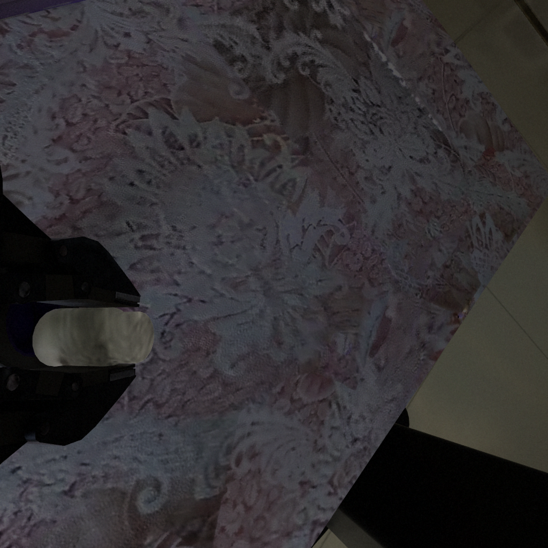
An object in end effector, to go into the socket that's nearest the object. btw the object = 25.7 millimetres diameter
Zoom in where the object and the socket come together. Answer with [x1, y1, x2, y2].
[0, 170, 270, 440]
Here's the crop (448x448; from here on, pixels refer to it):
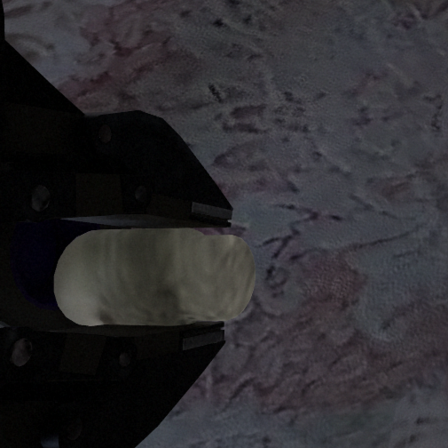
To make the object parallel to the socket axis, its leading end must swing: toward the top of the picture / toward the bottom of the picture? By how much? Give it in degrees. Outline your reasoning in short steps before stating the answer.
Leading end at (91, 277)
30 mm back along its center line: (187, 277)
If it were straight, that would be at (195, 273)
The difference has a component of 2.9 px toward the bottom of the picture
At about 3.81 px/mm, that's 2.9 / 3.81 = 0.8 mm
Its tail end leans asin(0.8 / 30) = 2° that way, so its leading end points toward the top of the picture
So: 2° down
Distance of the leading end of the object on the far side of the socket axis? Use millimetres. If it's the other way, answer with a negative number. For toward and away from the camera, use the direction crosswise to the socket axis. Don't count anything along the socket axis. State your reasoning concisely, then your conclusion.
Leading end at (91, 277), socket at (60, 249)
Gap along the axis ≈ 3.9 mm
Pushed straight in, it lands at (78, 277)
Its miss has a component of 19.1 px to the far side
Scale that way ≈ 2.8 px/mm
Offset = 19.1 / 2.8 = 6.8 mm
So: +6.8
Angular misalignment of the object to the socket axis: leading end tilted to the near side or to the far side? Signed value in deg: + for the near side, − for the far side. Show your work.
If it were straight, the object would be seen about 53° from end-on
It's seen about 46° from end-on
Its tail end leans 53 - 46 = 7° to the near side, so its leading end points to the far side
So: -7
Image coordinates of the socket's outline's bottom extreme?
(57, 305)
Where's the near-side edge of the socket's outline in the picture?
(13, 249)
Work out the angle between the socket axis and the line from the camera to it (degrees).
50
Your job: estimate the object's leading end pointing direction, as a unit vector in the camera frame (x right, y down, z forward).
[-0.98, 0.04, 0.21]
